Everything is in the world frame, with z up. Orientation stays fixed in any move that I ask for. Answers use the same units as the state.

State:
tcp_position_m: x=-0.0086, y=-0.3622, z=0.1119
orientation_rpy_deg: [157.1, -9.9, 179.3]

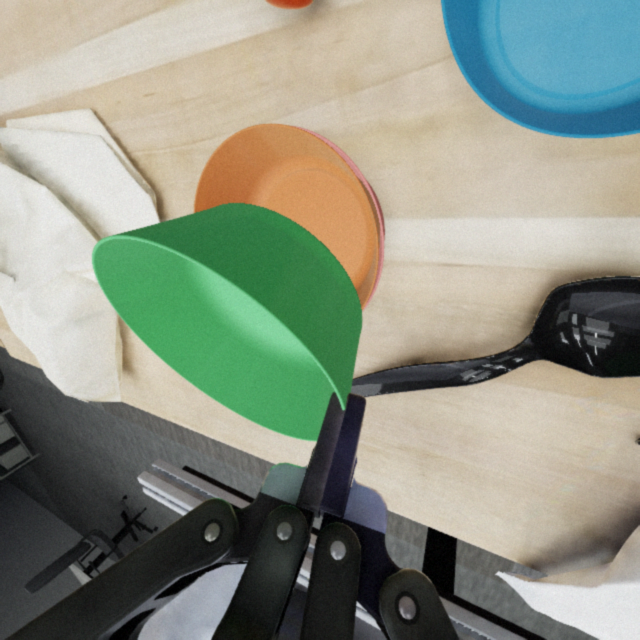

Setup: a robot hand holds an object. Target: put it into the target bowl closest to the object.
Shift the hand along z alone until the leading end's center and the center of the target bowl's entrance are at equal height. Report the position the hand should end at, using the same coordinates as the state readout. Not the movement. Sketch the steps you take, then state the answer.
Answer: Now at x=-0.0086, y=-0.3622, z=0.1119
Move by x=0.0000, y=0.0000, z=-0.0198
x: -0.0086 + 0.0000 = -0.0086
y: -0.3622 + 0.0000 = -0.3622
z: 0.1119 - 0.0198 = 0.0921
Answer: x=-0.0086, y=-0.3622, z=0.0921

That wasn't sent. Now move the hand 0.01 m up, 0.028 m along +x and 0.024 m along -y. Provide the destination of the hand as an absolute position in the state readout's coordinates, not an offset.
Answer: x=0.0194, y=-0.3862, z=0.1219
